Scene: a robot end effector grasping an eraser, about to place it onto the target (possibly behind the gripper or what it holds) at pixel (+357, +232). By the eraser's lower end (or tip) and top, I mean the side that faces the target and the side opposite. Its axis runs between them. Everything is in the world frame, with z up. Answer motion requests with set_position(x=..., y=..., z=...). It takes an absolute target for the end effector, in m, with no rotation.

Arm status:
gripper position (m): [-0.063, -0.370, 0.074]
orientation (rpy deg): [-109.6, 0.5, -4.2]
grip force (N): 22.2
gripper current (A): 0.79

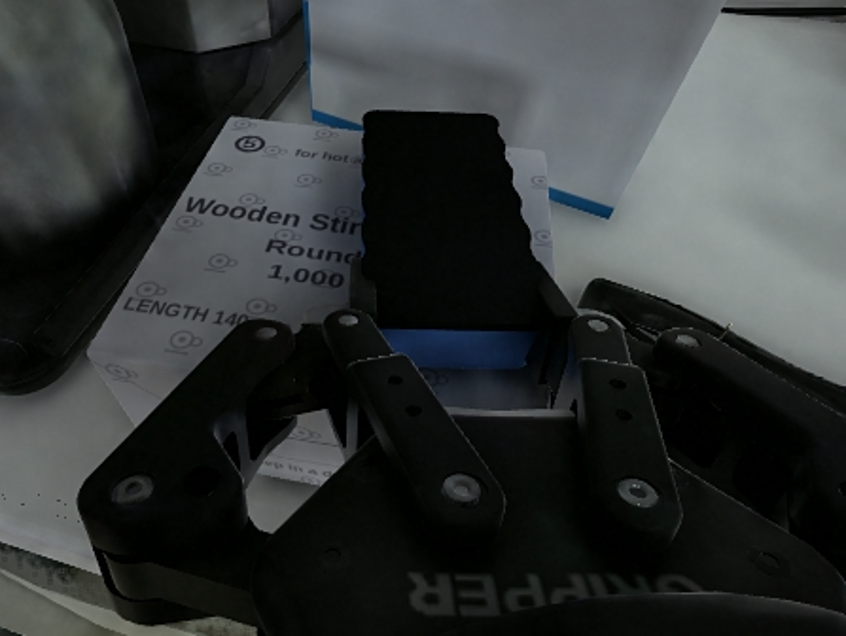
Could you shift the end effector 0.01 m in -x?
set_position(x=-0.073, y=-0.370, z=0.074)
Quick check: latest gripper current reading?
0.79 A
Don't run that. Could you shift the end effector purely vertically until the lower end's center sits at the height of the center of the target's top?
set_position(x=-0.063, y=-0.370, z=0.072)
